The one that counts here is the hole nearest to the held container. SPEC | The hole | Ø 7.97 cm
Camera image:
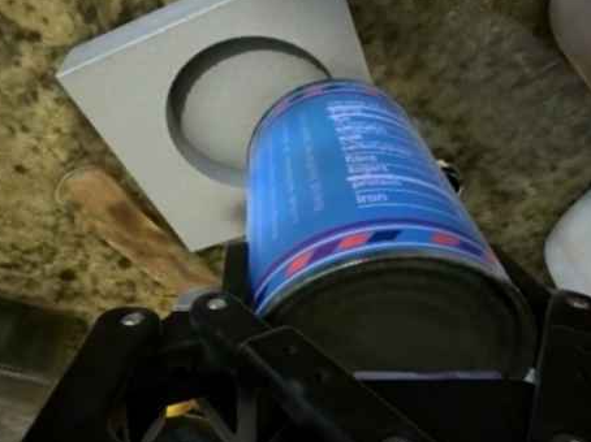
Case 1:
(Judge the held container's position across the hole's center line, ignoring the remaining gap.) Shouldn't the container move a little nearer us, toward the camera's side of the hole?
Yes
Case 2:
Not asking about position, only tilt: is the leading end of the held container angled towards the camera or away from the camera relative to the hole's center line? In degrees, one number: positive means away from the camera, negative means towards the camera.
+7.8
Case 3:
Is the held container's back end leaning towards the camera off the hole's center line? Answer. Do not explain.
Yes
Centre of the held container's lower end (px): [332, 160]
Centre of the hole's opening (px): [254, 120]
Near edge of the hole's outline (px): [241, 36]
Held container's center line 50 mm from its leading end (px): [350, 227]
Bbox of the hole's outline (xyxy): [165, 36, 342, 188]
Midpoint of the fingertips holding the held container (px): [355, 258]
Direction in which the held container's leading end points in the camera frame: [-0.03, -0.54, 0.84]
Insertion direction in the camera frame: [-0.03, -0.65, 0.76]
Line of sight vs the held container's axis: 29.7 degrees
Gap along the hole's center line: 19 mm
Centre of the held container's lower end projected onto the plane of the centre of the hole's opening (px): [327, 136]
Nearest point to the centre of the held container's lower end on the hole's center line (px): [254, 145]
